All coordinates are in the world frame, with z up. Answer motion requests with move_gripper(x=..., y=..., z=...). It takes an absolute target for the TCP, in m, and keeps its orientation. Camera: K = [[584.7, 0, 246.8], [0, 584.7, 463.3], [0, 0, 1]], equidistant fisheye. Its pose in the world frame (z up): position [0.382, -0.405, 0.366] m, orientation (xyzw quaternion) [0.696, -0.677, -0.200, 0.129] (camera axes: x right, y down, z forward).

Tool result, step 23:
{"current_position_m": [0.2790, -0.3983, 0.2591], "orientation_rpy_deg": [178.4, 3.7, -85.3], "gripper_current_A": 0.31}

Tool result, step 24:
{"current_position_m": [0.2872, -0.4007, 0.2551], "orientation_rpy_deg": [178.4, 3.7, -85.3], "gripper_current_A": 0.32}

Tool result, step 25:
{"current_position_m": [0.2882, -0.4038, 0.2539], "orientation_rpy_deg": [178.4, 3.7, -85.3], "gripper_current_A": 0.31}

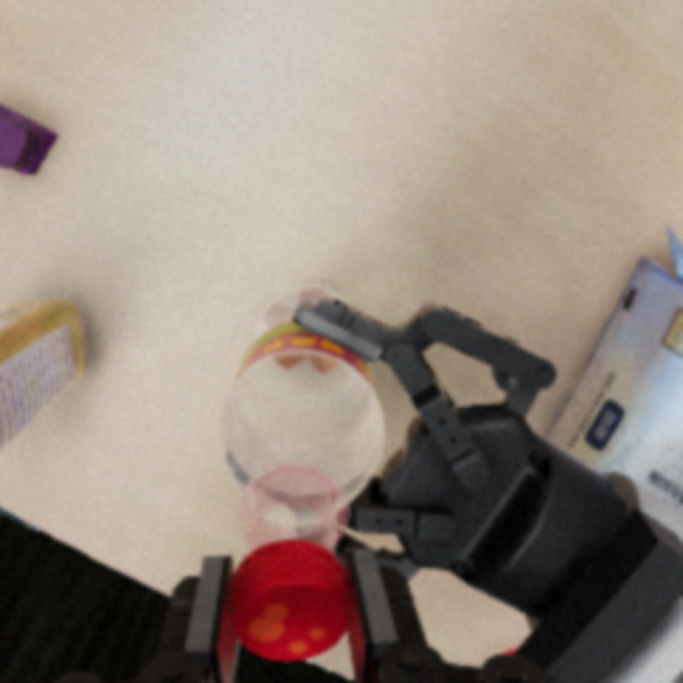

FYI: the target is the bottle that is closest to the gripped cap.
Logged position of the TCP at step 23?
[0.2790, -0.3983, 0.2591]

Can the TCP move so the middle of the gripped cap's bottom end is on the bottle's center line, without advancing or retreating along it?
move_gripper(x=0.2938, y=-0.4035, z=0.2539)
